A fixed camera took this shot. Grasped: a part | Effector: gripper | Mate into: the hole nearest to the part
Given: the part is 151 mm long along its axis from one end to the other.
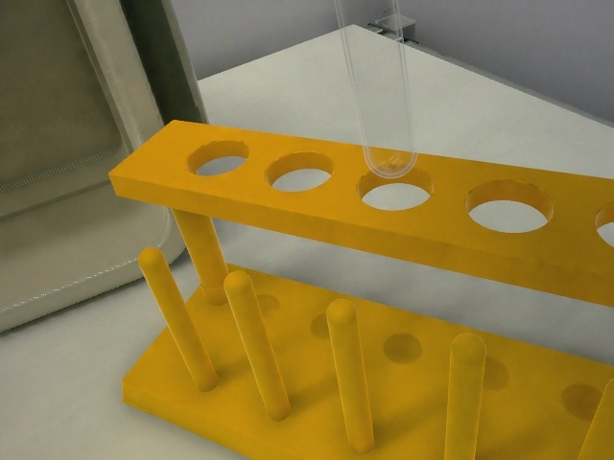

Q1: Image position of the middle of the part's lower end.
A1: (394, 174)
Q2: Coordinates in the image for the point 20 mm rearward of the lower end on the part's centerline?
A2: (384, 110)
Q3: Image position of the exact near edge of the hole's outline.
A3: (396, 209)
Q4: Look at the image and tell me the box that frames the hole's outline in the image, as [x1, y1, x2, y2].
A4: [357, 164, 433, 209]
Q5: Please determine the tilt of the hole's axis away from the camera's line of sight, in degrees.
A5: 54
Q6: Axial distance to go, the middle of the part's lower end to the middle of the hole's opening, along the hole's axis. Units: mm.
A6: 3.8 mm
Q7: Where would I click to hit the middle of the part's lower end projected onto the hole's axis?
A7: (394, 175)
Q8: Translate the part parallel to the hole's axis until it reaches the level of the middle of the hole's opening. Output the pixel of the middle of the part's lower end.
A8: (395, 185)
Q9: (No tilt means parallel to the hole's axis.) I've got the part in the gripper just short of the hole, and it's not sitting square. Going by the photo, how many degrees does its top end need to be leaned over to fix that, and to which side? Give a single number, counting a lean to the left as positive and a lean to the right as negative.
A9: -6°
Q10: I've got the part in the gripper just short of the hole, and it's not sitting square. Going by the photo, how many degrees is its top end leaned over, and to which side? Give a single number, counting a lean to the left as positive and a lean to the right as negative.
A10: 6°
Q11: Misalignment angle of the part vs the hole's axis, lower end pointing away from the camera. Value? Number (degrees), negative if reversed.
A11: -5
